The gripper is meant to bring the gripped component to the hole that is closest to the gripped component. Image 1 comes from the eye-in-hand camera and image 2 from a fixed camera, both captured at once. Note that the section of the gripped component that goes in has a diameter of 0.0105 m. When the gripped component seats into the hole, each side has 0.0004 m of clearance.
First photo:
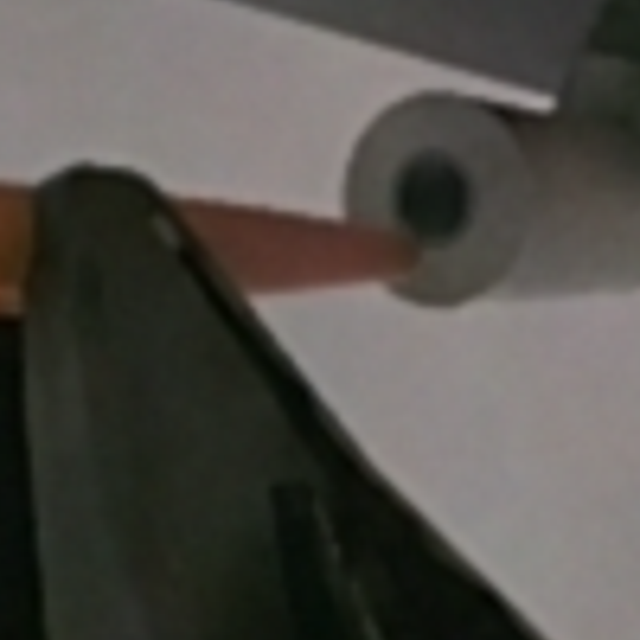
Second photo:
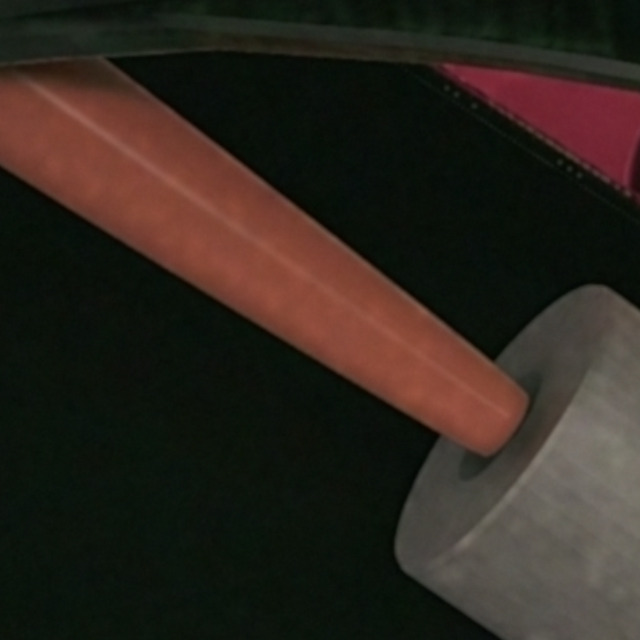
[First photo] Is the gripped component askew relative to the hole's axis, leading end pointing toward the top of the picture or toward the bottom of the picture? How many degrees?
1 degree down
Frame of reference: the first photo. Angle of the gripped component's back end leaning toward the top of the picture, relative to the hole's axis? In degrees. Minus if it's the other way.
+1
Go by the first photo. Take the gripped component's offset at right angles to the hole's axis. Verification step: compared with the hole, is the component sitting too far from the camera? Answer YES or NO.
YES
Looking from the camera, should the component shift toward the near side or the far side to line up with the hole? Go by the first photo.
Near side
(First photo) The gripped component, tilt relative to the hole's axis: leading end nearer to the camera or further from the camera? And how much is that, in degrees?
0 degrees
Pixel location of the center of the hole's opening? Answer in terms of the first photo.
[431, 198]
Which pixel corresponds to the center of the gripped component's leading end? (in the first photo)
[405, 255]
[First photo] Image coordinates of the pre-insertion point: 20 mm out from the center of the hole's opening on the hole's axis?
[351, 193]
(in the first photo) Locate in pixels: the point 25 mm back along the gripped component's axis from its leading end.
[298, 252]
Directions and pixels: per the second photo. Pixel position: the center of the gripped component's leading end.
[514, 431]
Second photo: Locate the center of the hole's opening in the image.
[500, 425]
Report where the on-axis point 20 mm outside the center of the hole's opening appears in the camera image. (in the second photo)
[308, 288]
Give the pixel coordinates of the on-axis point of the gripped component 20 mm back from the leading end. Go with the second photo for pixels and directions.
[315, 292]
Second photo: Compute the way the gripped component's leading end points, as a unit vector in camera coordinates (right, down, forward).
[0.76, 0.54, 0.36]
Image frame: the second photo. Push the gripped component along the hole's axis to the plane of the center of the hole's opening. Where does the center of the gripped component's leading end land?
[524, 438]
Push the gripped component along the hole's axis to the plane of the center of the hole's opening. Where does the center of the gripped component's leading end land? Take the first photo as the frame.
[409, 255]
